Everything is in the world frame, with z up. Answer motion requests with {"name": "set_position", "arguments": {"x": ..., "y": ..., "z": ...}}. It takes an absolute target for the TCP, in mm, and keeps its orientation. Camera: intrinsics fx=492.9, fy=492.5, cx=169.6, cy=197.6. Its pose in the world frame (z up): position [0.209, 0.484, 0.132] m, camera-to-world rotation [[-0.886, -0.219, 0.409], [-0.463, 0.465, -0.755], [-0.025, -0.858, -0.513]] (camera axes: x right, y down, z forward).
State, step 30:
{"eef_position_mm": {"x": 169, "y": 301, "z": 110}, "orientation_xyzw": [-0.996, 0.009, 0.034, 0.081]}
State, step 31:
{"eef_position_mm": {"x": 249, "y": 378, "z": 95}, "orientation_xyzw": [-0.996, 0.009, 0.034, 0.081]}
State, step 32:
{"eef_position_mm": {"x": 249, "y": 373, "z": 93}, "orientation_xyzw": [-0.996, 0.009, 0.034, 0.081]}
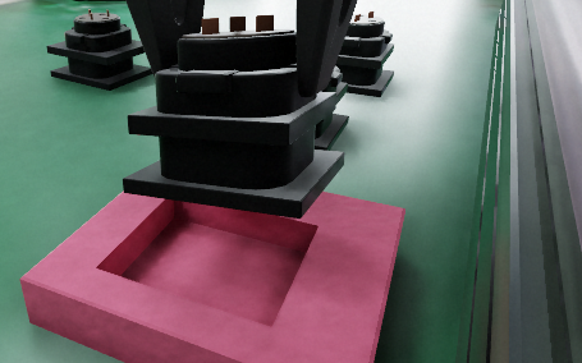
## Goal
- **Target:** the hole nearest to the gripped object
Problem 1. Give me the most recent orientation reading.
[-0.996, 0.009, 0.034, 0.081]
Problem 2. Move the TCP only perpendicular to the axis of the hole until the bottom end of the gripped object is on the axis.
{"name": "set_position", "arguments": {"x": 253, "y": 381, "z": 93}}
